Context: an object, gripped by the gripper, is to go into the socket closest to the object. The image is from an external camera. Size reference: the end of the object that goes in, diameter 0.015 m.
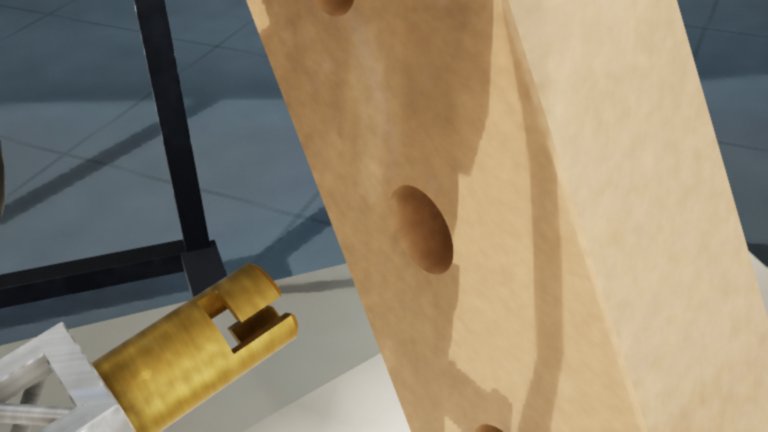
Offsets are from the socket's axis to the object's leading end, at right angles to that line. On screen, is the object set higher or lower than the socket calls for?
higher
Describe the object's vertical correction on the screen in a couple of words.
Move it down
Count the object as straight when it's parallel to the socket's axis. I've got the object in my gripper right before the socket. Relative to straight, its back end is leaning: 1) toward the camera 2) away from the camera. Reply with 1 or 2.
2
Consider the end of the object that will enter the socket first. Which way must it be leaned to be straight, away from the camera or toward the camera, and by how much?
Away from the camera, 8°
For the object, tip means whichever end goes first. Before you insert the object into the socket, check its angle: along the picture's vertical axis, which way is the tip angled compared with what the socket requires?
Up
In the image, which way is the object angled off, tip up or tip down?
Tip up
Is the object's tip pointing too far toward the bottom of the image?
No
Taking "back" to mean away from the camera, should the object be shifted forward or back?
back
